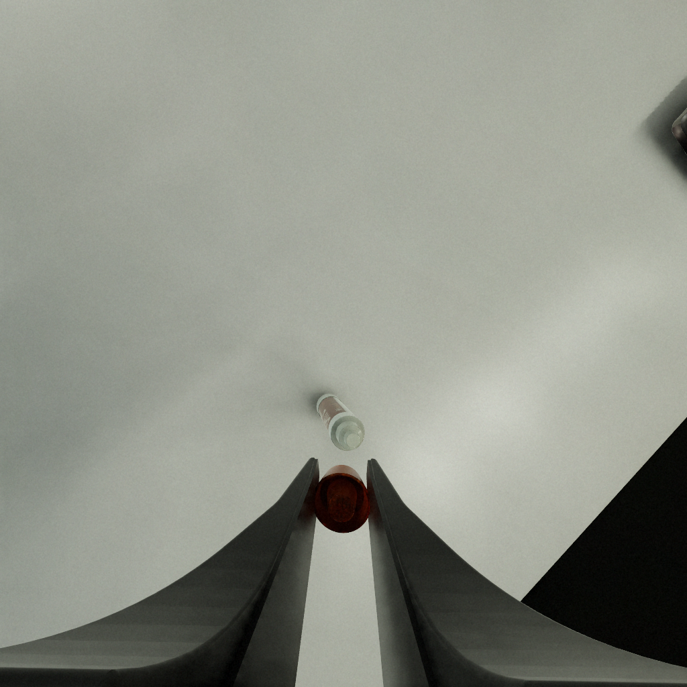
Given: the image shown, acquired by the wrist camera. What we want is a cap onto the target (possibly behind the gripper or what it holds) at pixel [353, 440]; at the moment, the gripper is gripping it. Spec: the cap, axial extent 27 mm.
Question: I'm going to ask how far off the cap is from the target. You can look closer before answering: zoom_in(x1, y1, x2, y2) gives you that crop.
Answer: zoom_in(270, 390, 410, 530)
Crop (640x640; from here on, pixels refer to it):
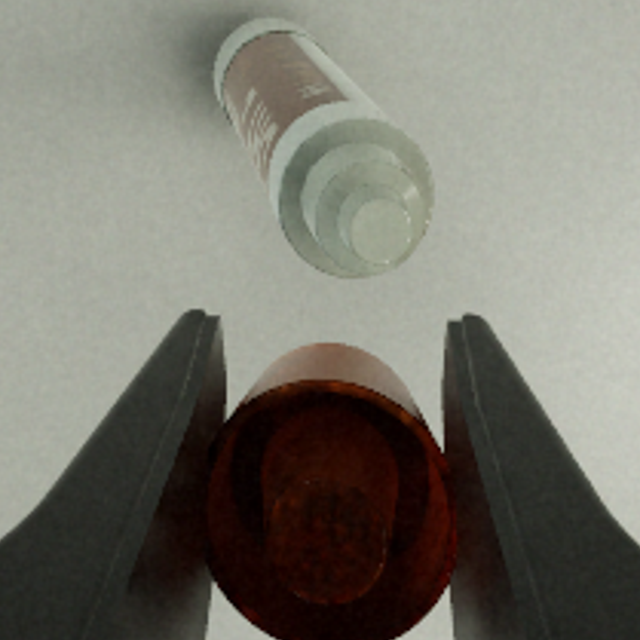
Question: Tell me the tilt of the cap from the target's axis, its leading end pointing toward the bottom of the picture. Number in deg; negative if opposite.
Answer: 3.0
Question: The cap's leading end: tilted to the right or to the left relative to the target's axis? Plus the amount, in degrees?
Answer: right, 14.2°
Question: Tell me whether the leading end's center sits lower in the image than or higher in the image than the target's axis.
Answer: lower
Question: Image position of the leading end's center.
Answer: [333, 432]
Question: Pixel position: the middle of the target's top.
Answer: [381, 233]
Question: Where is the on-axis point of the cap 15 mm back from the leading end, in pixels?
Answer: [318, 493]
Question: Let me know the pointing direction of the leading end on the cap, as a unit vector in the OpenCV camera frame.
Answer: [0.07, 0.07, 1.00]
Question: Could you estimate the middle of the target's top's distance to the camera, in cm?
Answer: 17.8 cm
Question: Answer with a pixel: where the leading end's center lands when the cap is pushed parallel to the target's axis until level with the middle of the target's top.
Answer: [284, 337]
